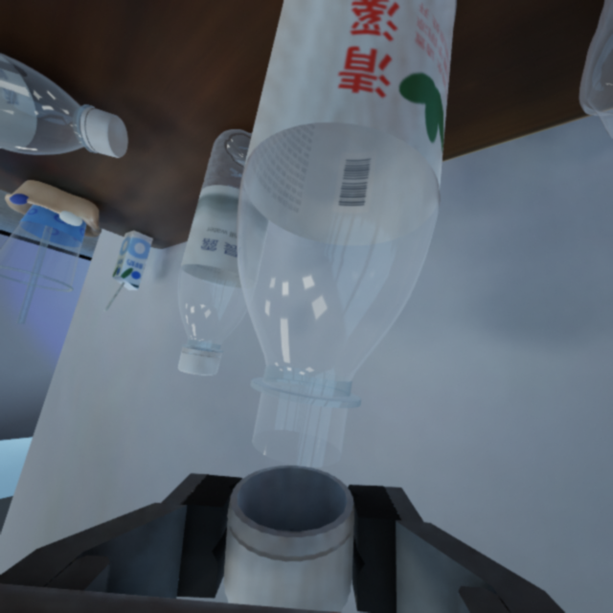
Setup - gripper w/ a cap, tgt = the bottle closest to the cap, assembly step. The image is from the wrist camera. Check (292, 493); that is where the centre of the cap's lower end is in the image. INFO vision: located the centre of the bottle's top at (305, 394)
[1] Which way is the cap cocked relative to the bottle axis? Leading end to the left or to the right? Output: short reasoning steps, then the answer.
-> Leading end at (292, 493)
10 mm back along its center line: (290, 537)
If it were straight, that would be at (285, 537)
The difference has a component of 4.7 px to the right
At about 4.03 px/mm, that's 4.7 / 4.03 = 1.2 mm
Its rear end leans asin(1.2 / 10) = 7° that way, so its leading end points to the left
=> Left

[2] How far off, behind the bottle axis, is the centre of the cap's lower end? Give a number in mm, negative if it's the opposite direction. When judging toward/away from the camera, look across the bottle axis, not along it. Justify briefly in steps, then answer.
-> Leading end at (292, 493), bottle at (305, 394)
Gap along the axis ≈ 23.0 mm
Pushed straight on, it lands at (307, 399)
Its miss has a component of 4.7 px toward the viewer
Scale that way ≈ 0.61 px/mm
Offset = 4.7 / 0.61 = 7.7 mm
=> -7.7

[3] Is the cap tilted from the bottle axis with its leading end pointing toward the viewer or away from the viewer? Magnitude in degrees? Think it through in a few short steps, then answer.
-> Leading end at (292, 493)
10 mm back along its center line: (290, 537)
If it were straight, that would be at (285, 537)
The difference has a component of 0.6 px away from the viewer
At about 2.89 px/mm, that's 0.6 / 2.89 = 0.2 mm
Its rear end leans asin(0.2 / 10) = 1° that way, so its leading end points toward the viewer
=> Toward, 1 degree
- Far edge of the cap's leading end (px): (296, 465)
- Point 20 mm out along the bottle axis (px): (293, 466)
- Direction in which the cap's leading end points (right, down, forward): [0.05, -0.99, 0.16]
